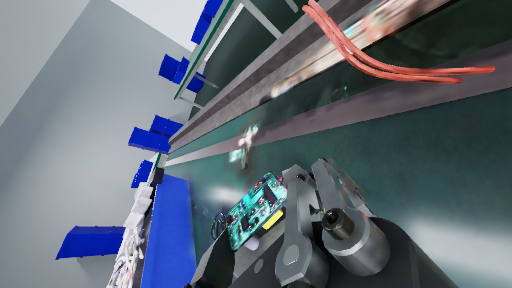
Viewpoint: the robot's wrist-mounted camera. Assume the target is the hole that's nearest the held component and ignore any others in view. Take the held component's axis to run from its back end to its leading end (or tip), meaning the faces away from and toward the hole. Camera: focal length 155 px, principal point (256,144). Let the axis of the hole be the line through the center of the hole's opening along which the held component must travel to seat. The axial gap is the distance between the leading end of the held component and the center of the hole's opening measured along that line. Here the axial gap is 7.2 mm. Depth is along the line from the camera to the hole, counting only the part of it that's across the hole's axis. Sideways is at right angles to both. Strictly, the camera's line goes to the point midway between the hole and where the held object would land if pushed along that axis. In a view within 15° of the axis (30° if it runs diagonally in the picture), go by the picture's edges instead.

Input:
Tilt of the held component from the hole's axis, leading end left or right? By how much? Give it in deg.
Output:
8° right
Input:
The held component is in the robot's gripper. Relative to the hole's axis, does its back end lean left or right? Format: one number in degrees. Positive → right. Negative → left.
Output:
-8
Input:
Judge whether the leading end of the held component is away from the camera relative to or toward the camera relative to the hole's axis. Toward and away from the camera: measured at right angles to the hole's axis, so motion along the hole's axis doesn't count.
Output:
Toward
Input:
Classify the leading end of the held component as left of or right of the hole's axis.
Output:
Right
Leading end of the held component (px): (270,217)
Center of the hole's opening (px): (266,216)
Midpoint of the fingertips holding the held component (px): (257,199)
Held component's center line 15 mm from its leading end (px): (259,209)
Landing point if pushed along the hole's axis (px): (274,222)
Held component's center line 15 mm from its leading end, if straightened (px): (260,207)
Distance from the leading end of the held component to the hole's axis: 11.4 mm
